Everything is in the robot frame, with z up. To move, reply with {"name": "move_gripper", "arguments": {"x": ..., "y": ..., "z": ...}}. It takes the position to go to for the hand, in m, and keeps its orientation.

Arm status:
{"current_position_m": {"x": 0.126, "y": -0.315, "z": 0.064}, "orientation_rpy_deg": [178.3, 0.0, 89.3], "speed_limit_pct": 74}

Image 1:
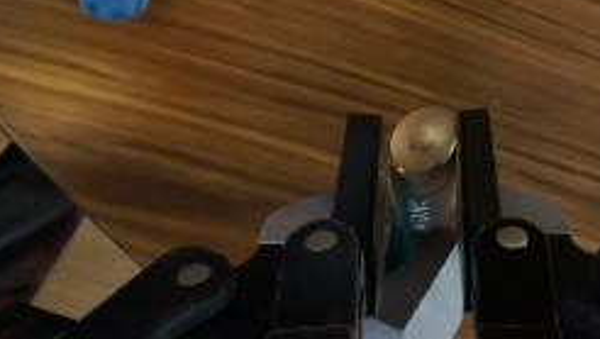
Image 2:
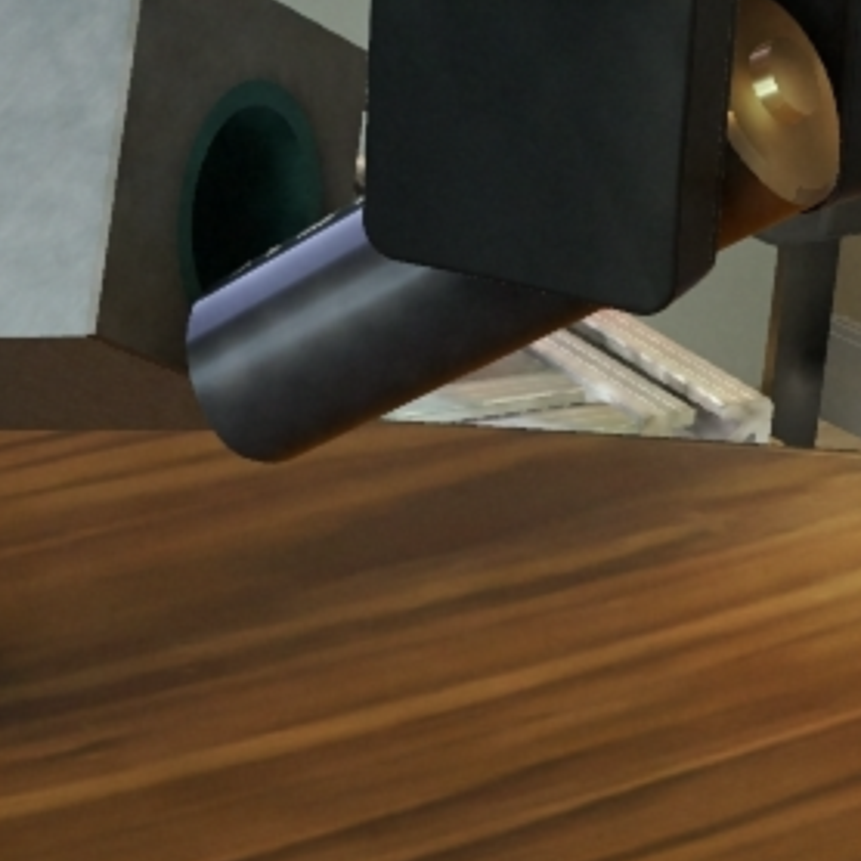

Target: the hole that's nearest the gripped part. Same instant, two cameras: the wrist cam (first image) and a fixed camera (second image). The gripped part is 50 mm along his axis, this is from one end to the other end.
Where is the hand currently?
{"x": 0.126, "y": -0.315, "z": 0.064}
